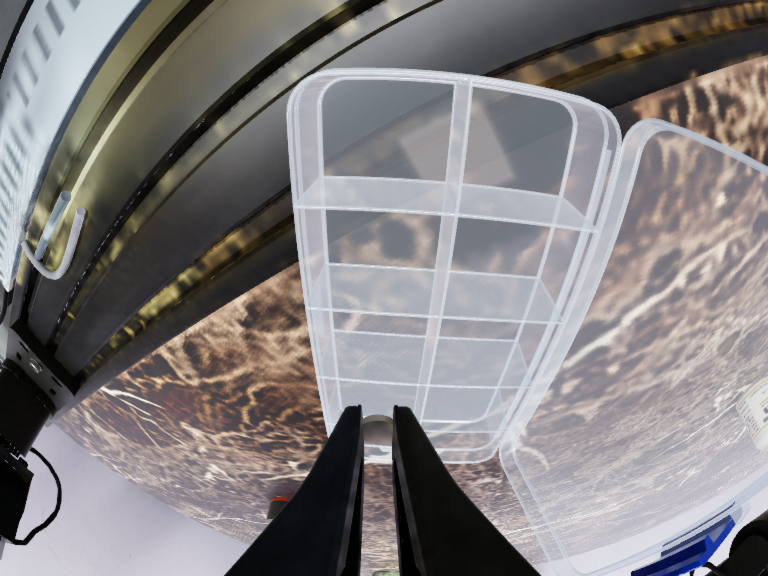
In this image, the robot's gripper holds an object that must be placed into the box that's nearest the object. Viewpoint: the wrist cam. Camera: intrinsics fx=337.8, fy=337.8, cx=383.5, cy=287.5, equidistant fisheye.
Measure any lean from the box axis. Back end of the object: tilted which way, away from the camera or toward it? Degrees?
Toward the camera, 8°

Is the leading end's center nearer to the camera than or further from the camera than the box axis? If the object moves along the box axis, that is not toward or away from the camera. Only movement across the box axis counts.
Further

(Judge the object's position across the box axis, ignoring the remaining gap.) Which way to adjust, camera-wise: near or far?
Near.

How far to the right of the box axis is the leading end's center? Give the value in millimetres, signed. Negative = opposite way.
+3.7

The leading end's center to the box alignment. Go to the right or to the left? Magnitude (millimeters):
Left, 3.7 mm

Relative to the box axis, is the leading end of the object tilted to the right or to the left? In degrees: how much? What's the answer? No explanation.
Left, 3°

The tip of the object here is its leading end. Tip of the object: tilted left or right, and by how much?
Left by 3°
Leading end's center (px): (378, 423)
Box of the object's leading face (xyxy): [358, 411, 397, 435]
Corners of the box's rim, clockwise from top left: (308, 309), (438, 318), (427, 384), (318, 376)
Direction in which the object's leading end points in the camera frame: [0.00, -0.46, 0.89]
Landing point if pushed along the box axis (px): (378, 418)
